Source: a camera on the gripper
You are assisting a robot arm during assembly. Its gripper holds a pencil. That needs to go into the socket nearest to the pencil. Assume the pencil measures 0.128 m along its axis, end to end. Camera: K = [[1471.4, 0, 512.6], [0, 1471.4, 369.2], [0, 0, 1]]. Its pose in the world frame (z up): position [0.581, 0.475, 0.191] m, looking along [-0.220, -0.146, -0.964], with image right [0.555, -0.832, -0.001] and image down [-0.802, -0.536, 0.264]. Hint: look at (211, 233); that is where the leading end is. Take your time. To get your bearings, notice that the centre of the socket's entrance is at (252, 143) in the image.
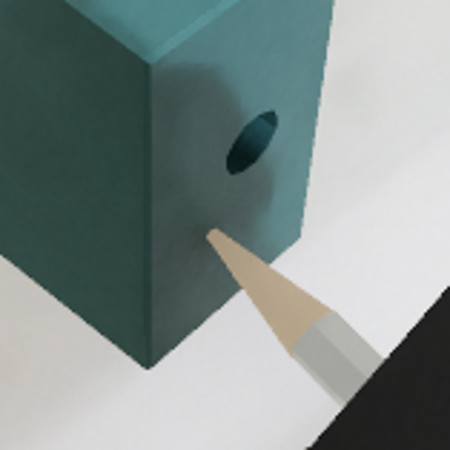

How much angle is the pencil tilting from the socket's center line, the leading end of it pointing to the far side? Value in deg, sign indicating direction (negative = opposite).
0

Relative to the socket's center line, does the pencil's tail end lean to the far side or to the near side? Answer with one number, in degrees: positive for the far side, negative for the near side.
0

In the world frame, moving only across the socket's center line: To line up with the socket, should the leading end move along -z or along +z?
+z

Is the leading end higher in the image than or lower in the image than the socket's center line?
Lower

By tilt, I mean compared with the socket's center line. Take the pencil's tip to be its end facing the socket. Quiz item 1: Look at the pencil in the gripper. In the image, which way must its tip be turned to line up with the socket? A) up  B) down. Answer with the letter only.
B

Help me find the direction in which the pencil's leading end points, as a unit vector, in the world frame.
[0.12, 0.93, -0.35]

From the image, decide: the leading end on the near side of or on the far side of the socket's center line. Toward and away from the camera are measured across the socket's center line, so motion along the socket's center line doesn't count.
Far side

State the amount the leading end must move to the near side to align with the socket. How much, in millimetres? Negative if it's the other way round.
4.9

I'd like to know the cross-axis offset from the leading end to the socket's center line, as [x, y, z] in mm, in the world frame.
[9.8, 0.8, 2.5]
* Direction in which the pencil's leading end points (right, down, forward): [-0.71, -0.68, 0.17]
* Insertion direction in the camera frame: [-0.79, -0.59, 0.17]
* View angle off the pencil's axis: 68°

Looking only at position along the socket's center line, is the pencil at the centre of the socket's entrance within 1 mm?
Yes
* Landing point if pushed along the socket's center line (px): (210, 232)
